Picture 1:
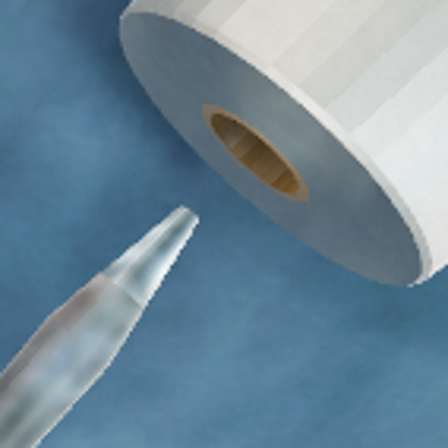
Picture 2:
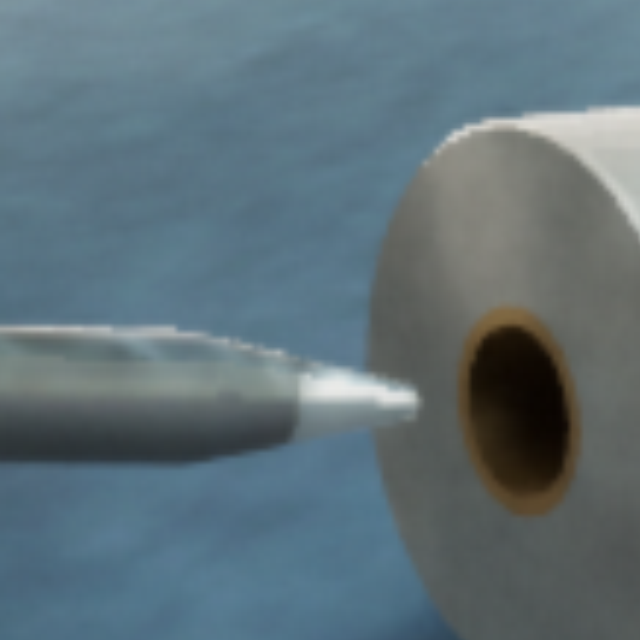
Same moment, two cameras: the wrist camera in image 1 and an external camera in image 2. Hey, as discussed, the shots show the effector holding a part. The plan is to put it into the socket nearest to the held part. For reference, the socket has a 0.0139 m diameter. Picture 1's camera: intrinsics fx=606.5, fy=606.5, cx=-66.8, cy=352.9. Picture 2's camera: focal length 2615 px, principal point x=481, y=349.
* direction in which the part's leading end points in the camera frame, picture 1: [0.63, -0.76, -0.17]
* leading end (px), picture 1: x=189, y=213
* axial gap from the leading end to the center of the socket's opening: 9.9 mm
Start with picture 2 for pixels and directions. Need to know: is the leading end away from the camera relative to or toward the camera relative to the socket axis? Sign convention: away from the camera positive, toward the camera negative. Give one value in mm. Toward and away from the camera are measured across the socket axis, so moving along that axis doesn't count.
0.3
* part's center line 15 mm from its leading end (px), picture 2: x=246, y=399
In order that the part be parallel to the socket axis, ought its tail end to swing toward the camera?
no
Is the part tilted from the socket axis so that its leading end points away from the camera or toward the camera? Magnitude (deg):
away, 5.2°
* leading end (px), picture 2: x=407, y=402
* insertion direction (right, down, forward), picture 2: [0.82, -0.12, 0.56]
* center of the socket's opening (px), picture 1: x=253, y=154
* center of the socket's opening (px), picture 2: x=517, y=411
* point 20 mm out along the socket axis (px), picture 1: x=128, y=273
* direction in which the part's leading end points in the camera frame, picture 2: [0.78, 0.03, 0.62]
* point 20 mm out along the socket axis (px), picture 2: x=302, y=447
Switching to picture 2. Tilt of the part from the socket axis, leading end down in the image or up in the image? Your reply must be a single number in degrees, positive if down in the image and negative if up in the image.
7.8
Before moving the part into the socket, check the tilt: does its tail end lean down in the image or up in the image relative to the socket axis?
up
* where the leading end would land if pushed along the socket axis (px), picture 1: x=256, y=150
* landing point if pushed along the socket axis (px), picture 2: x=510, y=385
